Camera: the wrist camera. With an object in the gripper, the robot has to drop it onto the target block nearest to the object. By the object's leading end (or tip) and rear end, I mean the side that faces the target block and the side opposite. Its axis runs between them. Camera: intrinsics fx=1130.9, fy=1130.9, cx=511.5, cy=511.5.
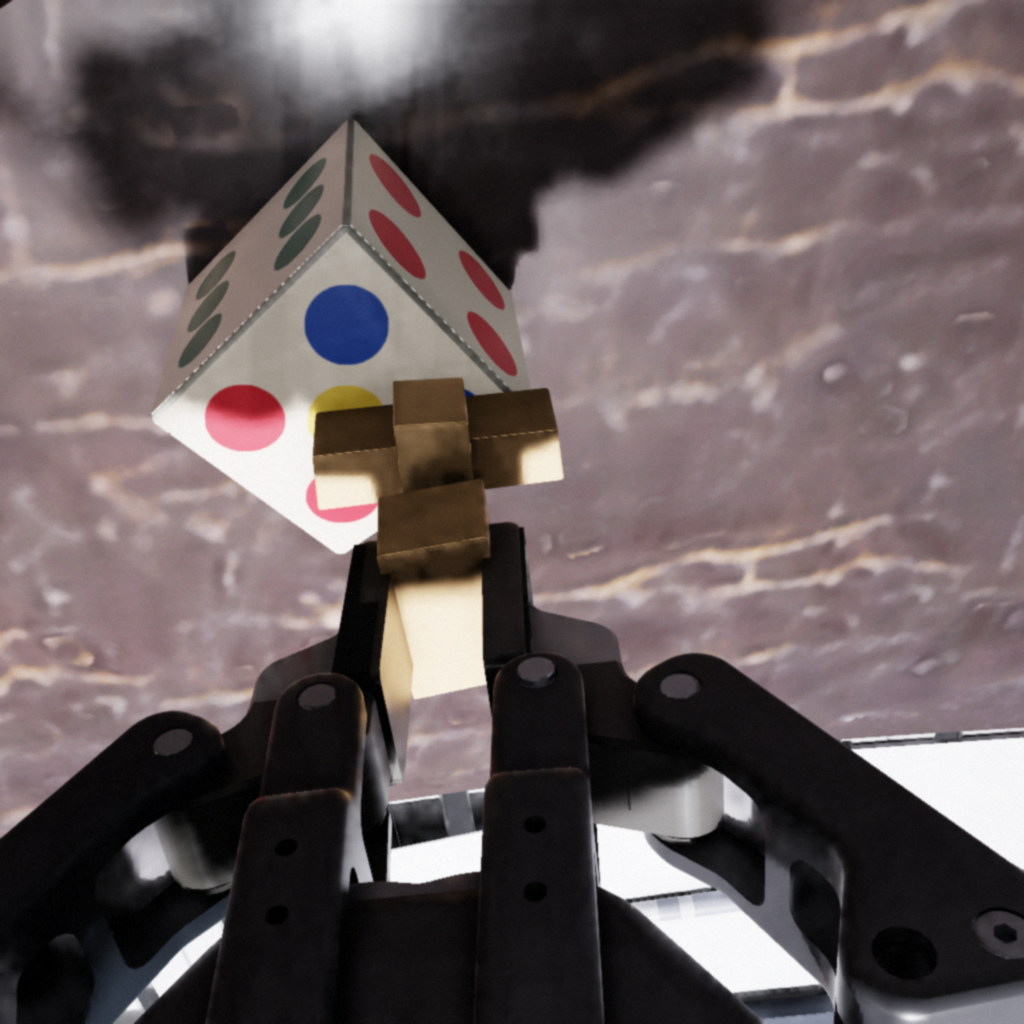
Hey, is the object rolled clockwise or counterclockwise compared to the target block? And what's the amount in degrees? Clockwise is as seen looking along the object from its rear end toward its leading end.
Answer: 4° counterclockwise

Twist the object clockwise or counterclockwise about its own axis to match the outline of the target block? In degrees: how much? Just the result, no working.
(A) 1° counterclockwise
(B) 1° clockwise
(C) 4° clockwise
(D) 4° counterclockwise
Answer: C

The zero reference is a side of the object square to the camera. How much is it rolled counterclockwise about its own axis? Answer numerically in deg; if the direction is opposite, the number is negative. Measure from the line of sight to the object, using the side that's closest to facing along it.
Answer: +7

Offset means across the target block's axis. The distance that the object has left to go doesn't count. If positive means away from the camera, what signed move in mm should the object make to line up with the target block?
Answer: -5 mm

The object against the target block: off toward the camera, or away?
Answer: away

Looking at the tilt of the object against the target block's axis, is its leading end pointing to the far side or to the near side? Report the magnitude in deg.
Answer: 3° to the near side

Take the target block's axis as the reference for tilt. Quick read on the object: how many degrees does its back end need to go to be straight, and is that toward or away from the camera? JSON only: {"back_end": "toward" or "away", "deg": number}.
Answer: {"back_end": "toward", "deg": 3}

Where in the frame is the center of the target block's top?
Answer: x=442, y=520

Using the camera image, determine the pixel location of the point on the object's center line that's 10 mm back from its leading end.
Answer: x=447, y=603

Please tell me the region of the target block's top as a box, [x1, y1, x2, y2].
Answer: [390, 419, 487, 610]

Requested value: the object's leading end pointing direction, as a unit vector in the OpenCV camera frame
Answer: [-0.08, -0.66, 0.74]

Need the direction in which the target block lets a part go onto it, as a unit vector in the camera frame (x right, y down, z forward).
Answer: [-0.10, -0.62, 0.78]

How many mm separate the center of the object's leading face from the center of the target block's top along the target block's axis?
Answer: 6 mm

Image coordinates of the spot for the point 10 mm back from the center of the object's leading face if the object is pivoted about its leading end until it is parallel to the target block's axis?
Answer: x=448, y=601

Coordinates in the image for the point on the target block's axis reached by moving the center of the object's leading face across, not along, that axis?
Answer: x=443, y=541

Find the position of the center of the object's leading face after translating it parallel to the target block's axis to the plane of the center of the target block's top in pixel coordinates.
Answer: x=443, y=541
